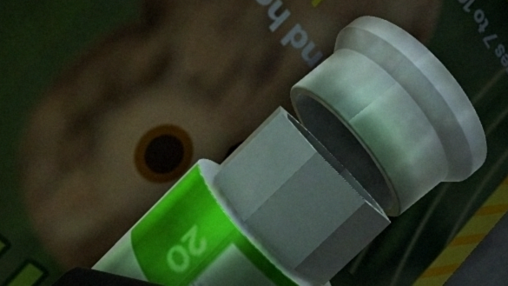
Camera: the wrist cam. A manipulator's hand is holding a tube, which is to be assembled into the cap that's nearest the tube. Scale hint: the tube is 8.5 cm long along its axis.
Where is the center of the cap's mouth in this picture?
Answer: (342, 152)
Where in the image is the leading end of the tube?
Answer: (333, 161)
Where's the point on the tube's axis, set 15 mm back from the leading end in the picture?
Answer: (262, 231)
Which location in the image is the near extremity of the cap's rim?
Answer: (357, 139)
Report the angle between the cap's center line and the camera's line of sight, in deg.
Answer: 76
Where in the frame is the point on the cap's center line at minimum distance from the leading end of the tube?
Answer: (315, 173)
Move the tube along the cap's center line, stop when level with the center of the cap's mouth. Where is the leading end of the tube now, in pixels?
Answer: (364, 136)
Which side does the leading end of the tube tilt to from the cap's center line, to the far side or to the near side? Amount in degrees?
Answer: 16° to the near side
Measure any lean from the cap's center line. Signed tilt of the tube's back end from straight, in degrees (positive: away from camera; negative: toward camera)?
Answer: +16°
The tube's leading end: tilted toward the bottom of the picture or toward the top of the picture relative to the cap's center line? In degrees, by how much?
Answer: 5° up
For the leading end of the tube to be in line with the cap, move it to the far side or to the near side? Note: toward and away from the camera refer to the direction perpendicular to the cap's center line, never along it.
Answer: far side
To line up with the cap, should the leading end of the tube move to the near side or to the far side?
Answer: far side
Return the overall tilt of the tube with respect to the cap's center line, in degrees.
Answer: 17
